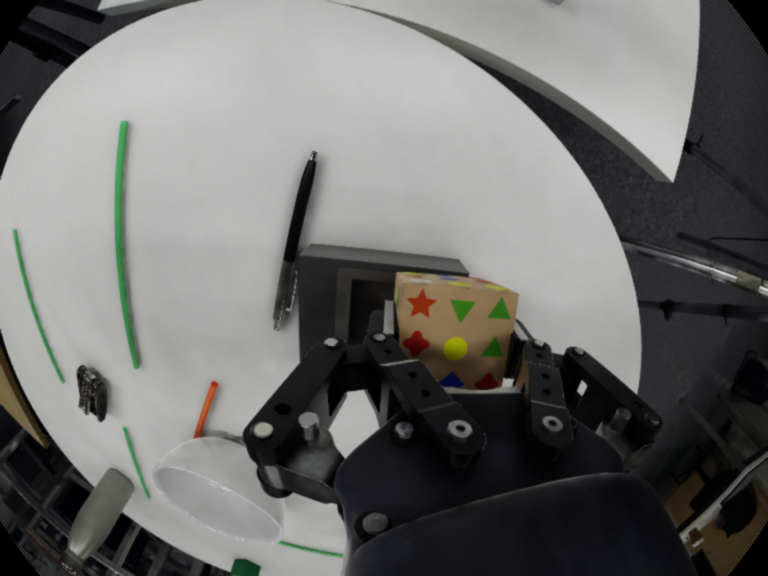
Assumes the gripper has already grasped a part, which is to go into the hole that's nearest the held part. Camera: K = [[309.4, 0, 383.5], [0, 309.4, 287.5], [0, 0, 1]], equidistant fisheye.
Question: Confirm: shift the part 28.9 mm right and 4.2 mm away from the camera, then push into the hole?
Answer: Not yet. That move goes the wrong way. Swing the part's rear end 2.7° left and 12.3° away from the camera, pivoting on its leading end. Twist it 2.1° clockwise, as seen from its rear end. Shift the part 28.9 mm left and 4.2 mm away from the camera. Then push it straight in.
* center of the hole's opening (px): [390, 326]
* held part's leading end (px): [436, 317]
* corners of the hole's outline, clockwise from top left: [347, 278], [444, 288], [428, 367], [343, 359]
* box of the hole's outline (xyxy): [343, 278, 444, 367]
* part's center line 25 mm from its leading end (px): [443, 329]
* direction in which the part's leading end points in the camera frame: [0.01, -0.15, 0.99]
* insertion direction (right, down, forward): [0.02, -0.36, 0.93]
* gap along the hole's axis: 5.4 mm
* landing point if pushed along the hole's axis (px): [435, 314]
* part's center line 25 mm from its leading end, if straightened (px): [442, 338]
